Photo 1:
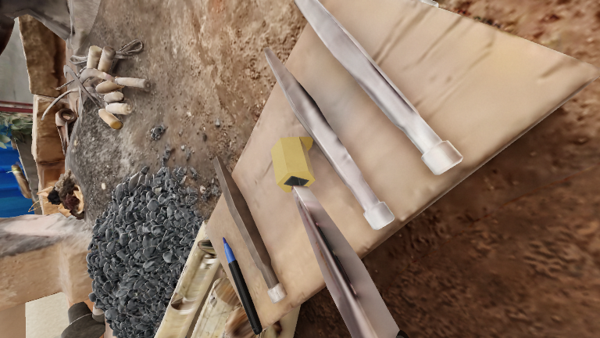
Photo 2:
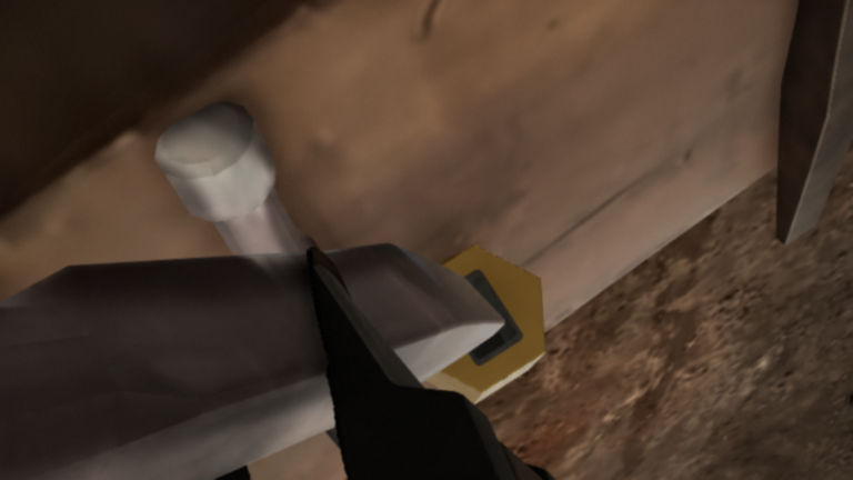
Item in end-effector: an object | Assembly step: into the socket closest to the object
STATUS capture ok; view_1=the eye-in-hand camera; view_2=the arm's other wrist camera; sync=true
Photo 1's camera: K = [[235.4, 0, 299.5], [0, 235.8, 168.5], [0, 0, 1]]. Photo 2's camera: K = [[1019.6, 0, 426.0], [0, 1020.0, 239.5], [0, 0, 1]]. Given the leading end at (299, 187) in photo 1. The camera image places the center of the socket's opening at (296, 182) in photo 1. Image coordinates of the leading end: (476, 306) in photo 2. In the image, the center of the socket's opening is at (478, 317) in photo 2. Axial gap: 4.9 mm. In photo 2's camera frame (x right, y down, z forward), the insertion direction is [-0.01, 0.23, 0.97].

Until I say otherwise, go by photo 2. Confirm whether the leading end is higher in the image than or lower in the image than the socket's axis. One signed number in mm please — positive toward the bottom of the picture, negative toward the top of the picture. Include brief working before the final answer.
Leading end at (476, 306), socket at (478, 317)
Gap along the axis ≈ 4.9 mm
Pushed straight in, it lands at (475, 309)
Its miss has a component of 7.5 px toward the top of the picture
Scale that way ≈ 4.26 px/mm
Offset = 7.5 / 4.26 = 1.8 mm
So: -1.8

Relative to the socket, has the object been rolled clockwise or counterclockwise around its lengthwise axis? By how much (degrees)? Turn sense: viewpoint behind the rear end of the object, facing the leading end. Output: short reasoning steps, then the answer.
Across its leading end, its midline runs from (453, 282) to (499, 329)
Matched to the socket, that would run from (458, 278) to (494, 333)
So it's rolled about 11° counterclockwise
So: Counterclockwise, 11°

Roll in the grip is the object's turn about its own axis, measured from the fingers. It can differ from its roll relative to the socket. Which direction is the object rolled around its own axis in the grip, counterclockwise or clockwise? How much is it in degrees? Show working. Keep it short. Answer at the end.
Across its leading end, its midline runs from (453, 282) to (499, 329)
Square in the fingers, that would run from (458, 278) to (494, 333)
So it's rolled about 10° counterclockwise
So: Counterclockwise, 10°

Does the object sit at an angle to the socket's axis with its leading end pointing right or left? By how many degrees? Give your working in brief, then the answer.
Leading end at (476, 306)
50 mm back along its center line: (428, 317)
If it were straight, that would be at (492, 259)
The difference has a component of 63.1 px left
At about 5.55 px/mm, that's 63.1 / 5.55 = 11.4 mm
Its rear end leans asin(11.4 / 50) = 13° that way, so its leading end points right
So: Right, 13°

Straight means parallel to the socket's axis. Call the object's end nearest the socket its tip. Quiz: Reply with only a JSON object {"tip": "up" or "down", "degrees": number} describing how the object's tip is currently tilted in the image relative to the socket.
{"tip": "up", "degrees": 12}

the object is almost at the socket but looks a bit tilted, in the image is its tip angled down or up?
its tip is angled up.
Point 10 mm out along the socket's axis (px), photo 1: (298, 191)
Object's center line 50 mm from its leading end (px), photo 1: (322, 231)
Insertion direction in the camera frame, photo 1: [-0.20, -0.77, 0.60]
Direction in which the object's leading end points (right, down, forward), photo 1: [-0.32, -0.55, 0.77]
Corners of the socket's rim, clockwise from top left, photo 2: (438, 299), (479, 274), (518, 334), (477, 360)
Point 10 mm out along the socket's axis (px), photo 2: (481, 310)
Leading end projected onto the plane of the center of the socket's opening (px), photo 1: (298, 182)
